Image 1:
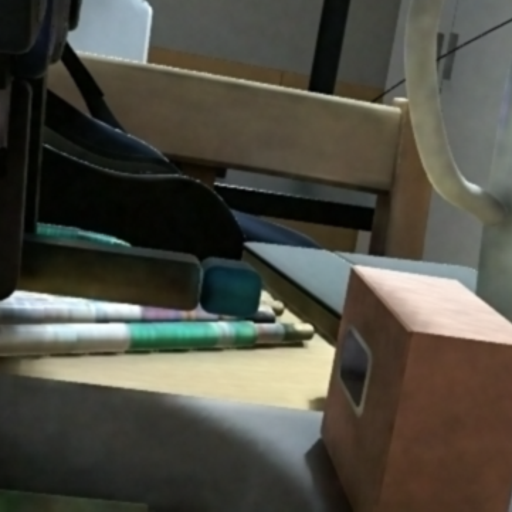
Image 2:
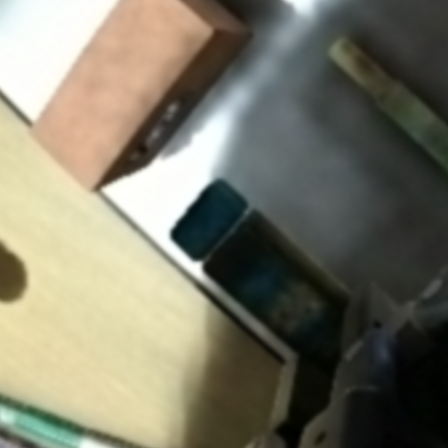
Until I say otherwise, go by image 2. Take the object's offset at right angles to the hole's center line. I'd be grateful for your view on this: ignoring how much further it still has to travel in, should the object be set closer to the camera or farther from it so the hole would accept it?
farther
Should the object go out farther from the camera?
Yes
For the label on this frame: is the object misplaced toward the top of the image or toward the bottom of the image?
Bottom
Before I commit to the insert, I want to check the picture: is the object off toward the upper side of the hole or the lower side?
It's off toward the lower side in the picture.
